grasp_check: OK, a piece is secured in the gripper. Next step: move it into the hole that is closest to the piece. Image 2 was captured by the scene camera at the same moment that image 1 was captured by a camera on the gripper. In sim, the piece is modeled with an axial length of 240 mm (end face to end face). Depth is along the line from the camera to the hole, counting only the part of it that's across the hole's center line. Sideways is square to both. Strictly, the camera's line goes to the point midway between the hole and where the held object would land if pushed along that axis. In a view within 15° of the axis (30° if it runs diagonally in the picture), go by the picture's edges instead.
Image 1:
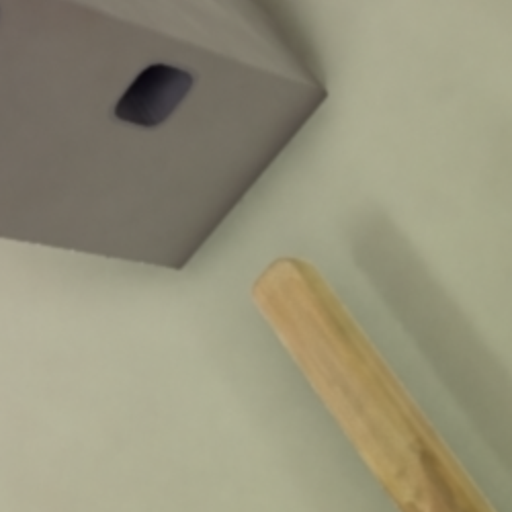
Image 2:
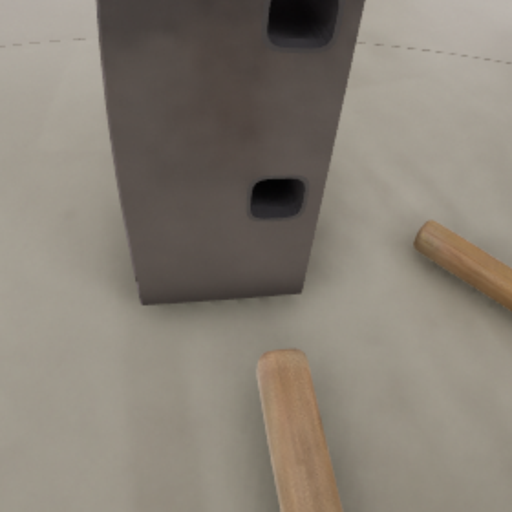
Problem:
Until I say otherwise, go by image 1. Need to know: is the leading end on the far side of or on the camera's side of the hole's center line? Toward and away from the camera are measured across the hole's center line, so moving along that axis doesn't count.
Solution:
Far side
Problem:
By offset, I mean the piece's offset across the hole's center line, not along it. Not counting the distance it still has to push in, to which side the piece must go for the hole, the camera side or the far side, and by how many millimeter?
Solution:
To the camera side, 8 mm.
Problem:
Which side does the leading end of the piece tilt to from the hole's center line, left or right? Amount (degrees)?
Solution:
Left, 1 degree
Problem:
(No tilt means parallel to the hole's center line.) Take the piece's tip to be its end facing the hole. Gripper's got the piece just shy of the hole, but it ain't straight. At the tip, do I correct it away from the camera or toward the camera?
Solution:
Away
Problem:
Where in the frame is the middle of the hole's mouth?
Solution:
(154, 95)
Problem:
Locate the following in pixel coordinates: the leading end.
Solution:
(276, 272)
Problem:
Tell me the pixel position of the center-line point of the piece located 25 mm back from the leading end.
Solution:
(391, 433)
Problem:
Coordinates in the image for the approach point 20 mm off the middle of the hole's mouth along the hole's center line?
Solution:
(231, 206)
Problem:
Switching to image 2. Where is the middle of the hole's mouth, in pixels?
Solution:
(277, 199)
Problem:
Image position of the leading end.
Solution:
(279, 356)
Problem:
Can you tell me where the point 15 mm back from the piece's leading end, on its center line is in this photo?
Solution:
(298, 453)
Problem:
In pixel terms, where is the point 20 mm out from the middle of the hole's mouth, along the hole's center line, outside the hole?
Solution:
(300, 292)
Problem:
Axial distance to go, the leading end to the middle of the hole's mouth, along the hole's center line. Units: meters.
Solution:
0.026 m
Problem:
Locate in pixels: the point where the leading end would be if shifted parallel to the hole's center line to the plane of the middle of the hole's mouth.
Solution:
(254, 229)
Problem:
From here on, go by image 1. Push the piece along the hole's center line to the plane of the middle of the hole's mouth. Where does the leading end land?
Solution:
(175, 127)
